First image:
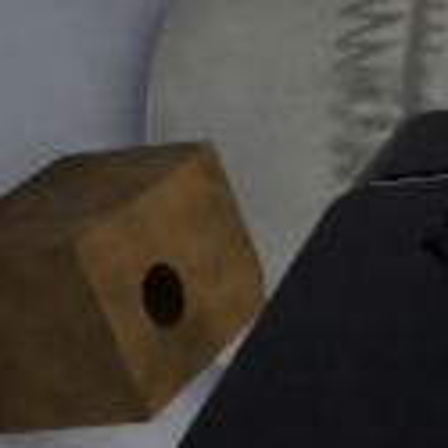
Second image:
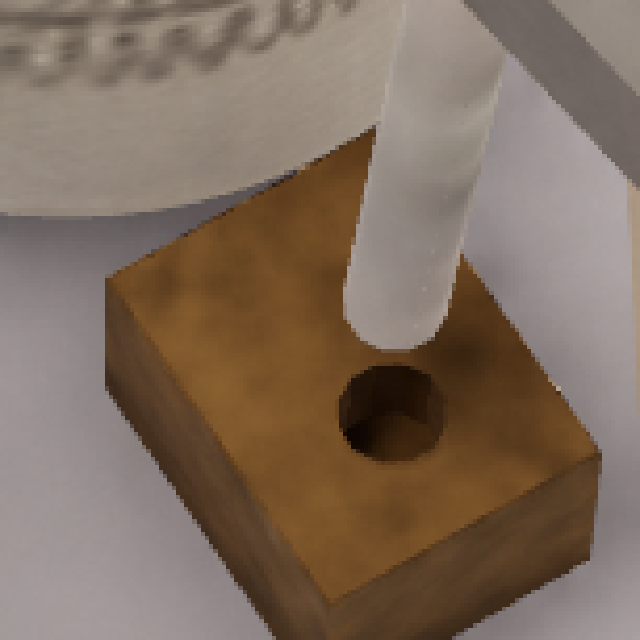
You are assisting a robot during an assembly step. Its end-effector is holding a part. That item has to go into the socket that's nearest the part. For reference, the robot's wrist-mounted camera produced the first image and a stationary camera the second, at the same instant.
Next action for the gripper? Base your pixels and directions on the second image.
Swing the part's tail end 3 deg left and 3 deg to the far side, pivoting on its leading end. Move the part 2.7 mm to the near side. Then slide it straight in.
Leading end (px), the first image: [278, 286]
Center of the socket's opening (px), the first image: [164, 295]
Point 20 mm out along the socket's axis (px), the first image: [308, 282]
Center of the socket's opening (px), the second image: [392, 413]
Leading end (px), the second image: [393, 309]
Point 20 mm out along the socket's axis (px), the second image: [399, 312]
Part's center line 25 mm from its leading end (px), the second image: [419, 192]
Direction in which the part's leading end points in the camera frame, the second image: [0.03, 0.34, 0.94]
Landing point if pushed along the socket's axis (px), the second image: [388, 381]
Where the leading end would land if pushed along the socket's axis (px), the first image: [177, 295]
